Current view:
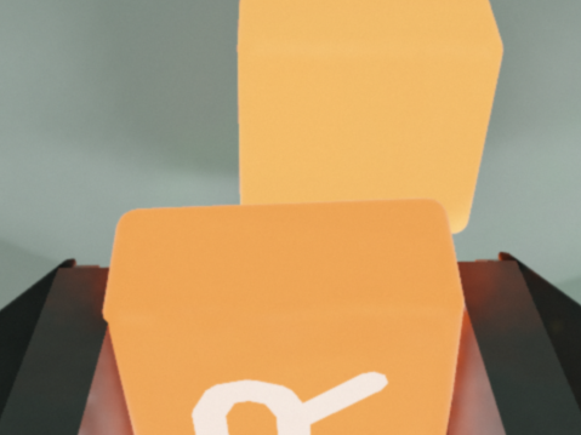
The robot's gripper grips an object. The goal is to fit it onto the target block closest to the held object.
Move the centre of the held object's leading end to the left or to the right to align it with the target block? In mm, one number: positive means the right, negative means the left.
9.7
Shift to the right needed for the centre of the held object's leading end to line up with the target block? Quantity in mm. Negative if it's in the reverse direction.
9.7
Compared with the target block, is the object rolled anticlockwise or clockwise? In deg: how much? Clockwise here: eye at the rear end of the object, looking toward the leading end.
Anticlockwise, 4°
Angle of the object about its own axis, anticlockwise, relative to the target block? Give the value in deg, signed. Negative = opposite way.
4
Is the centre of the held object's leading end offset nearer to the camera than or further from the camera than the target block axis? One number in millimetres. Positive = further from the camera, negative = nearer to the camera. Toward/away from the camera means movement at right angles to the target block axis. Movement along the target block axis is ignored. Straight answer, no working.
-1.1
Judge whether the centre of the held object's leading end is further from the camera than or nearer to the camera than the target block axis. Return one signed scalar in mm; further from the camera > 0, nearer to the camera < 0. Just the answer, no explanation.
-1.1
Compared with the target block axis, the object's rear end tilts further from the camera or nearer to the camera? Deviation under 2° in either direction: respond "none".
none
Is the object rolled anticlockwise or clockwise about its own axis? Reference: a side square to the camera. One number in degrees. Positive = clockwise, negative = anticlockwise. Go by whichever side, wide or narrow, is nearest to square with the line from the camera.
-2
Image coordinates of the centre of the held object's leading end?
[288, 303]
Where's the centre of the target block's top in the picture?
[363, 150]
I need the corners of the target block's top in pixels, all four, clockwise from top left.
[238, 43], [507, 46], [467, 239], [242, 237]
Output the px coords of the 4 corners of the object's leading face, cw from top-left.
[116, 201], [445, 188], [426, 385], [161, 395]
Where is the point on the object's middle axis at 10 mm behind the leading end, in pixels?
[289, 380]
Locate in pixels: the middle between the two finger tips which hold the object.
[289, 380]
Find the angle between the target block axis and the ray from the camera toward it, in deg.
39°
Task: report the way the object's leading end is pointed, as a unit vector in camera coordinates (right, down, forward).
[-0.02, -0.70, 0.72]
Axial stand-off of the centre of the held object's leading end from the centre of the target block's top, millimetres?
25.9 mm
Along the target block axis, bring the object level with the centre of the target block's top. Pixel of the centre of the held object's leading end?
[285, 148]
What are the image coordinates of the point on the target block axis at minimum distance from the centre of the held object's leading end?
[380, 304]
